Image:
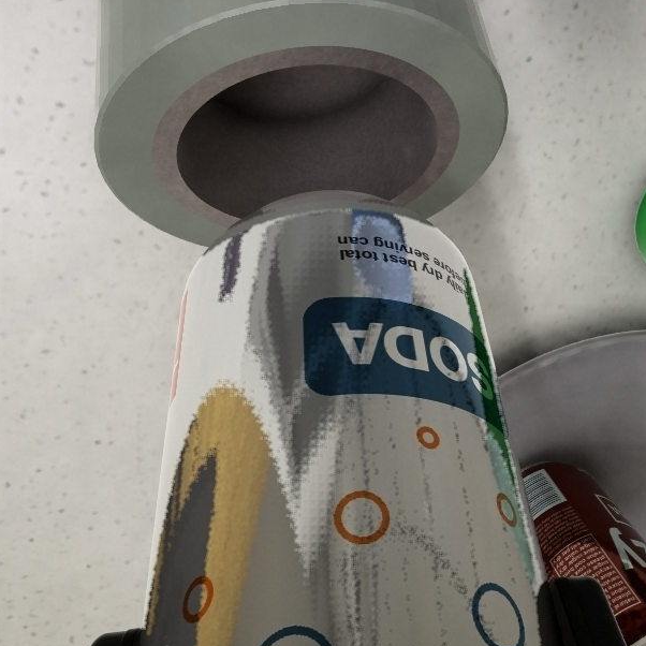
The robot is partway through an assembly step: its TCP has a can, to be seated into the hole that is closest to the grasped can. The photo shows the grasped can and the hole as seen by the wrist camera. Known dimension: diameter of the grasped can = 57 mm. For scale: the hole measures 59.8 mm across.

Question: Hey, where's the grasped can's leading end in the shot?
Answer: [329, 273]
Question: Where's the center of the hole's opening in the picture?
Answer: [311, 156]
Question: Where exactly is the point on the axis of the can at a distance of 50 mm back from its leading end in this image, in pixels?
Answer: [343, 498]
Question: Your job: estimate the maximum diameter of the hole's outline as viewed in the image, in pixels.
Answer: 263 px
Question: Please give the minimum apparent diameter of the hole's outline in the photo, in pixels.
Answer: 158 px
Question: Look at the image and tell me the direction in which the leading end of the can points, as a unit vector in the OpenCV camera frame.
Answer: [-0.12, -0.69, 0.71]
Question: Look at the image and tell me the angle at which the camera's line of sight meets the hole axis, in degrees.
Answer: 53°
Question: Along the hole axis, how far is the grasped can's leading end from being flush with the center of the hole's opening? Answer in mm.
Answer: 32.9 mm
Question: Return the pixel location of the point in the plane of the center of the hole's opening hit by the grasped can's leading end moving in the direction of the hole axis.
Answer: [311, 146]
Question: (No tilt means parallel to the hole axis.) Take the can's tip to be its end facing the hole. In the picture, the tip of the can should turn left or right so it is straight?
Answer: left
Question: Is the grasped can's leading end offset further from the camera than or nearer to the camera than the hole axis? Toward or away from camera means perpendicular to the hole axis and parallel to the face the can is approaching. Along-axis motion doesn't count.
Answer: nearer
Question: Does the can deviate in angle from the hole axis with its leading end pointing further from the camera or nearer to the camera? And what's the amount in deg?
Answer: further, 16°
